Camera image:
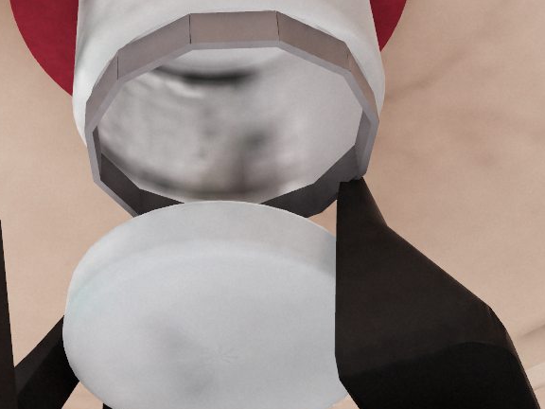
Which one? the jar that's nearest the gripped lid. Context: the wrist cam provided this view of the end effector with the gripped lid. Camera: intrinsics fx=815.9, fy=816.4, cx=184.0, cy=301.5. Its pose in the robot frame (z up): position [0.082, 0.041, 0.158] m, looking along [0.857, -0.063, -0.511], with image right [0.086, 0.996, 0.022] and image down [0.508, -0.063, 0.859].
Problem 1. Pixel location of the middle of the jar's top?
(230, 152)

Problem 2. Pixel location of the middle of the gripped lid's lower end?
(218, 312)

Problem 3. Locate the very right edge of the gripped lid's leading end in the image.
(371, 309)

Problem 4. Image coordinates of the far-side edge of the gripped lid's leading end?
(223, 398)

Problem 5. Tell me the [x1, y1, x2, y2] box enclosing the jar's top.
[84, 39, 377, 236]

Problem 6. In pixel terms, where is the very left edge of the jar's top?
(85, 162)

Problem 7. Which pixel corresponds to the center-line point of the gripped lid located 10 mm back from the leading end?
(218, 352)

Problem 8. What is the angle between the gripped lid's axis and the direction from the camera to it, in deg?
50°

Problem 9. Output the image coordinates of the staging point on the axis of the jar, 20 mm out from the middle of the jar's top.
(236, 240)

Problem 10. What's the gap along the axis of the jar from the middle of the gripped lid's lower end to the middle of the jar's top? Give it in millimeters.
19.2 mm

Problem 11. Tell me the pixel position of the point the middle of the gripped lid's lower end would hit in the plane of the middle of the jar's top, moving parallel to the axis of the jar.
(214, 234)

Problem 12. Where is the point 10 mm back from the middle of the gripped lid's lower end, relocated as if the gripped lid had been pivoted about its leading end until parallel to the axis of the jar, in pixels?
(220, 357)

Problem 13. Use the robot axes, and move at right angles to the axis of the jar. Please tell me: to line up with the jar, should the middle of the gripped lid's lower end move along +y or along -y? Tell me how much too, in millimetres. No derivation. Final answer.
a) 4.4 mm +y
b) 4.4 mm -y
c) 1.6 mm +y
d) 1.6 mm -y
a

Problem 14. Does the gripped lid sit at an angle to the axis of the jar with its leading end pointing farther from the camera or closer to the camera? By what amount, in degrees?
farther, 10°

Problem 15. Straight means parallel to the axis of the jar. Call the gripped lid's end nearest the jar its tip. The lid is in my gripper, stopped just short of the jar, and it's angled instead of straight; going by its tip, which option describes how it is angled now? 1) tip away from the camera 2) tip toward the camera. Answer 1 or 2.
1

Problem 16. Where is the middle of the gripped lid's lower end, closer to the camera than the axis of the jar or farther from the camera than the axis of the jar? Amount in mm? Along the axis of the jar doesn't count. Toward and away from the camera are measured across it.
farther, 26.0 mm

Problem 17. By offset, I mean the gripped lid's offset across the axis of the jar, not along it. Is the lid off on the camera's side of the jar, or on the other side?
the other side

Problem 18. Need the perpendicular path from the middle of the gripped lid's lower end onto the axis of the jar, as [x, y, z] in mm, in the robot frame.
[-26.0, 4.4, 0.0]

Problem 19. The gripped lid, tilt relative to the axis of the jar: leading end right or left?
right

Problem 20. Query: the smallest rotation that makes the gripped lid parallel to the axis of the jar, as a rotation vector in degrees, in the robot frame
[-2, 10, 0]
